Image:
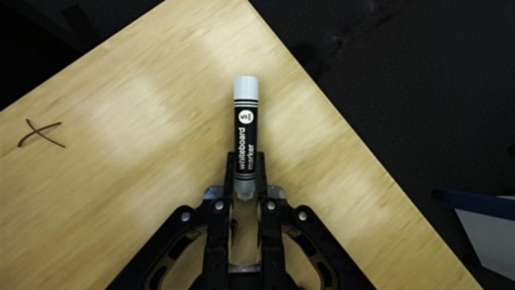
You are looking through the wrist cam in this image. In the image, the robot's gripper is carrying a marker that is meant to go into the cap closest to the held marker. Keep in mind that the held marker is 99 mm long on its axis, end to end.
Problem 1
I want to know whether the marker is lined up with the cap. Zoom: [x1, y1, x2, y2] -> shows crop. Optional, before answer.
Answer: [180, 160, 280, 260]
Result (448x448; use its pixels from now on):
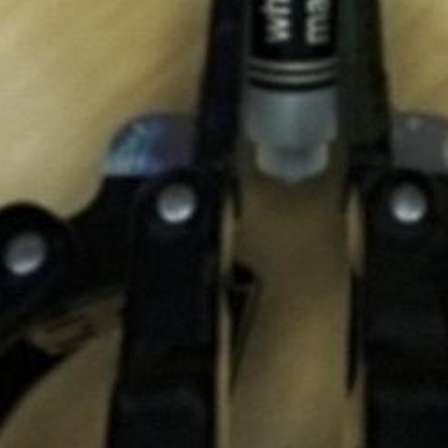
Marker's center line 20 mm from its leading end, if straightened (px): [319, 80]
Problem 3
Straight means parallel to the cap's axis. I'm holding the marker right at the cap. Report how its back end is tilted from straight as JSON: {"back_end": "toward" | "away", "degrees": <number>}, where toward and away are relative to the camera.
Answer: {"back_end": "toward", "degrees": 13}
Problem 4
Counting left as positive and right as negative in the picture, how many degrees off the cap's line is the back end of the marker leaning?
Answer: 14°
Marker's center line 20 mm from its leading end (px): [293, 81]
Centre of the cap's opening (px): [220, 270]
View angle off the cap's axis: 70°
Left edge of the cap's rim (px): [185, 261]
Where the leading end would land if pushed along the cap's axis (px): [266, 280]
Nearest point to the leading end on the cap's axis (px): [246, 173]
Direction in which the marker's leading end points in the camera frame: [-0.02, 0.99, 0.15]
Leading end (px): [292, 183]
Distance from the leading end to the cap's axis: 8.8 mm
